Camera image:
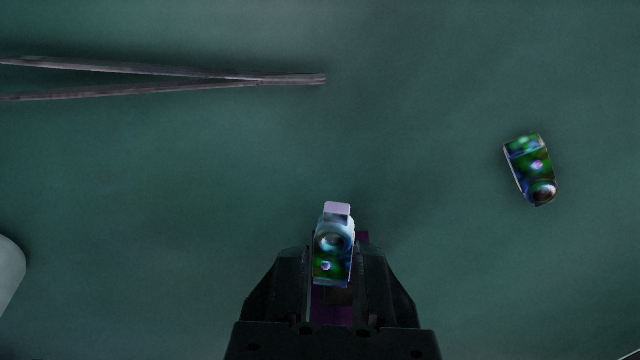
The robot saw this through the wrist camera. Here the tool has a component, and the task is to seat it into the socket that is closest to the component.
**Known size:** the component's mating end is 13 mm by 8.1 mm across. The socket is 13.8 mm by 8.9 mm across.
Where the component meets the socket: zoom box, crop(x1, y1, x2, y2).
crop(280, 200, 420, 340)
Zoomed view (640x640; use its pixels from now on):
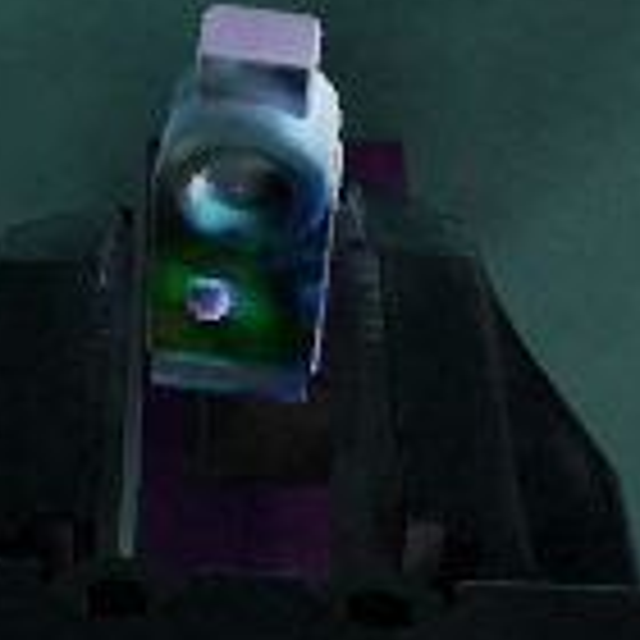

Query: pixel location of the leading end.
[233, 352]

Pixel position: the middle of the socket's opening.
[287, 430]

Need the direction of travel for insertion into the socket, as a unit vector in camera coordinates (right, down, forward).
[-0.02, 0.77, 0.64]

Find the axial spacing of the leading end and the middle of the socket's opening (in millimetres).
9.5

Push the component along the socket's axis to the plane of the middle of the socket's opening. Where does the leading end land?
[229, 429]

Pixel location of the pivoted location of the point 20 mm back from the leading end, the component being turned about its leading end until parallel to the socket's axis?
[242, 173]

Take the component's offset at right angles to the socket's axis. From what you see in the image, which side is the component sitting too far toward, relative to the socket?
The left

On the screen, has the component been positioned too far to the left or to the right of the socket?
It has been positioned too far to the left.

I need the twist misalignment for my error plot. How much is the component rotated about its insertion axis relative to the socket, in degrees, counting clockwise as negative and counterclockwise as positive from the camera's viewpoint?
-8°

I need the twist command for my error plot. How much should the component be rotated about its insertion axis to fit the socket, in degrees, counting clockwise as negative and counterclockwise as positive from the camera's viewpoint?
8°

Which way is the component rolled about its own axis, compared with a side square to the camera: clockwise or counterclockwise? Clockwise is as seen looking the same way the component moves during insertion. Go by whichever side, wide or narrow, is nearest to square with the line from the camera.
Clockwise

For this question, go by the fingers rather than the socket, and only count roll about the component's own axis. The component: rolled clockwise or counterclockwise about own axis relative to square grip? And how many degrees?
6 degrees clockwise

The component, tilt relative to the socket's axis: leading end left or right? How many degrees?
1 degree left
